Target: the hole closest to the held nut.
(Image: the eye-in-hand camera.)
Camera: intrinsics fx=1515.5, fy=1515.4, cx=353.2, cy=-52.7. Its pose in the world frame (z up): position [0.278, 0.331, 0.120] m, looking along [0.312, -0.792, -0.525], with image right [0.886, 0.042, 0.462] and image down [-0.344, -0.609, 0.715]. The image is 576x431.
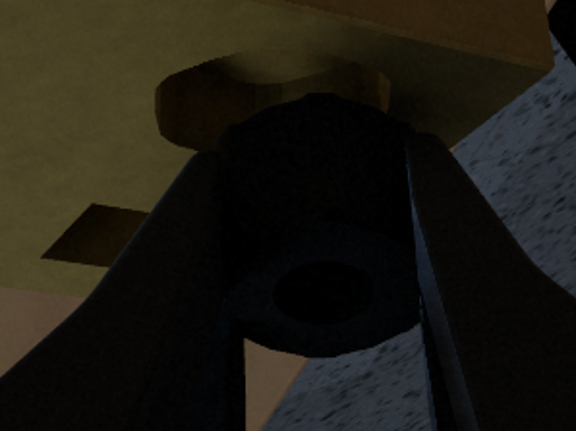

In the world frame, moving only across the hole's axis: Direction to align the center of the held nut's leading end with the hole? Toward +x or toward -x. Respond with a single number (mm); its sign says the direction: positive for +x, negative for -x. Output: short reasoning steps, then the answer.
Move to the right ≈ -4.2 mm, along [0.91, 0.04, 0.40]
Move further from the camera ≈ -3.2 mm, along [0.06, -1.00, -0.04]
x: -4.2 × 0.91 + -3.2 × 0.06 = -4.0 mm
So: -4.0
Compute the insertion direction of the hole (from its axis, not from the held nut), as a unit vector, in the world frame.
[0.40, 0.06, -0.91]
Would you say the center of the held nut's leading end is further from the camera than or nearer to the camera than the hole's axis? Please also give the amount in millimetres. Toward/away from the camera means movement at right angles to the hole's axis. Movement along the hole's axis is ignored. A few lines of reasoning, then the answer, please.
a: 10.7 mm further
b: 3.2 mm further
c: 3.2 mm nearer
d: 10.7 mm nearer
Leading end at (318, 162), hole at (272, 108)
Gap along the axis ≈ 4.5 mm
Pushed straight in, it lands at (315, 121)
Its miss has a component of 14.9 px further from the camera
Scale that way ≈ 4.66 px/mm
Offset = 14.9 / 4.66 = 3.2 mm
So: b
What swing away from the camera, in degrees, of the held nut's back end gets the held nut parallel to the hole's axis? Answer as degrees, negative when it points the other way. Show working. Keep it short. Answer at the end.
If it were straight, the held nut would be seen about 64° from end-on
It's seen about 49° from end-on
Its back end leans 64 - 49 = 15° nearer to the camera, so its leading end points further from the camera
So: 15
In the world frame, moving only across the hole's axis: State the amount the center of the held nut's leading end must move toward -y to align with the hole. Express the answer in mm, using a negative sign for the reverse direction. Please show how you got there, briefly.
Move to the right ≈ -4.2 mm, along [0.91, 0.04, 0.40]
Move further from the camera ≈ -3.2 mm, along [0.06, -1.00, -0.04]
y: -4.2 × 0.04 + -3.2 × -1.0 = 3.0 mm
So: -3.0
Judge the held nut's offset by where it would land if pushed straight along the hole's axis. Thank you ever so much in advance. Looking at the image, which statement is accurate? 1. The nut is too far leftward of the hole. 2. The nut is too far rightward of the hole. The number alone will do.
2
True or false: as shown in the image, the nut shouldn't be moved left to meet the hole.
False
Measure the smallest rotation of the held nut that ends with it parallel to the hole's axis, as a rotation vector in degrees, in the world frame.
[14, 1, 6]
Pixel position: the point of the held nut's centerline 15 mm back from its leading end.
(323, 286)
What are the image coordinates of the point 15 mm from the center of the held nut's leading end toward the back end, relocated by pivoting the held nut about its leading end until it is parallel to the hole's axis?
(326, 307)
